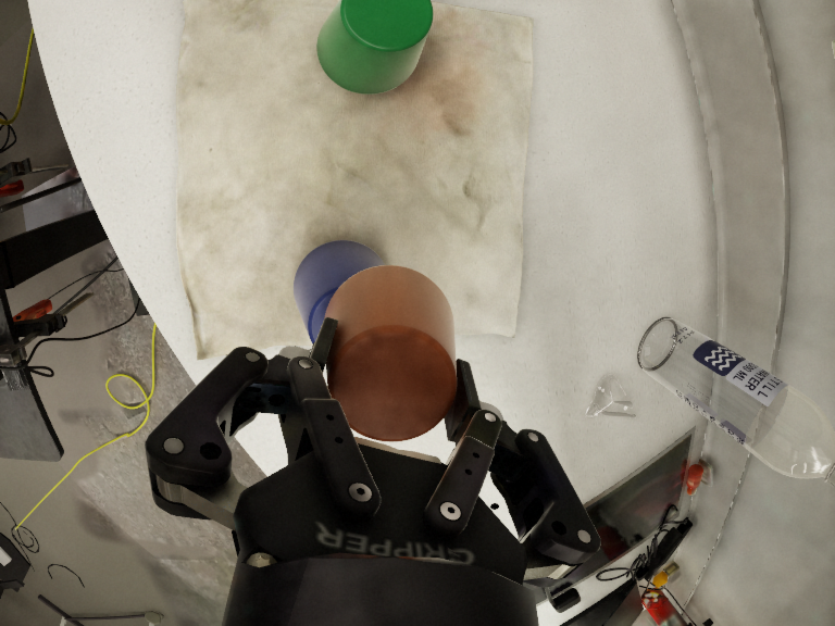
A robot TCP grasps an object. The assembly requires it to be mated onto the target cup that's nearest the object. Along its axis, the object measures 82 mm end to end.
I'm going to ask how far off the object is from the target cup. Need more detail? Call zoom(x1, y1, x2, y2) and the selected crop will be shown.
zoom(270, 250, 510, 490)
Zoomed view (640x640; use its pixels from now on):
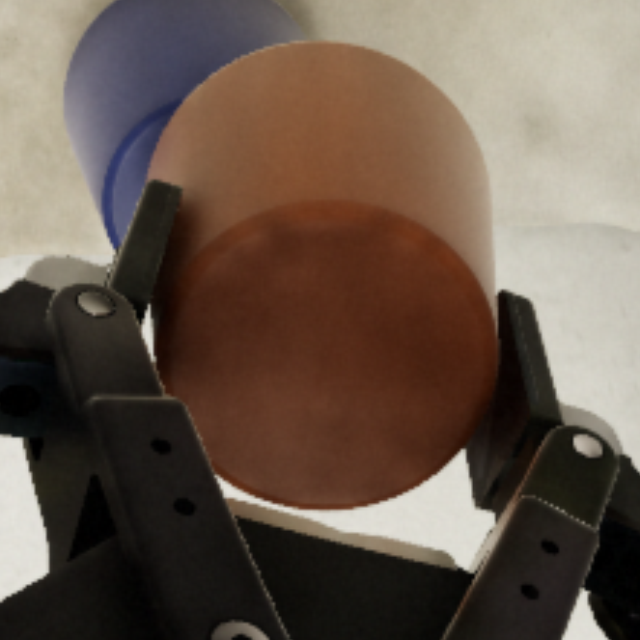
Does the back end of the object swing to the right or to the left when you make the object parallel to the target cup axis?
right
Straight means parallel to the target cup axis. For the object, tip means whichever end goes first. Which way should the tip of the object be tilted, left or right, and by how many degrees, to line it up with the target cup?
Left, 7.2 degrees
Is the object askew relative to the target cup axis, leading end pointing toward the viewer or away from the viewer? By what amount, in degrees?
8.6° away
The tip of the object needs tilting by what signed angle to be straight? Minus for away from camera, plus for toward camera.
+8.6°
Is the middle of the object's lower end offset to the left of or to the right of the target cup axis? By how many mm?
20.9 mm right
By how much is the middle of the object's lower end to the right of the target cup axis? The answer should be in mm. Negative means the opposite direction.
+20.9
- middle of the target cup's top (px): (218, 205)
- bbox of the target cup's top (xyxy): [105, 97, 329, 307]
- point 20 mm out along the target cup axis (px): (227, 242)
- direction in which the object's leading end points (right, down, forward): [-0.09, -0.26, 0.96]
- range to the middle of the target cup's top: 24.7 cm
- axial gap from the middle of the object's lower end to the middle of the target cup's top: 8.9 mm
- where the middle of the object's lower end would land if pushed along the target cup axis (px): (311, 196)
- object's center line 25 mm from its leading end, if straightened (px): (340, 259)
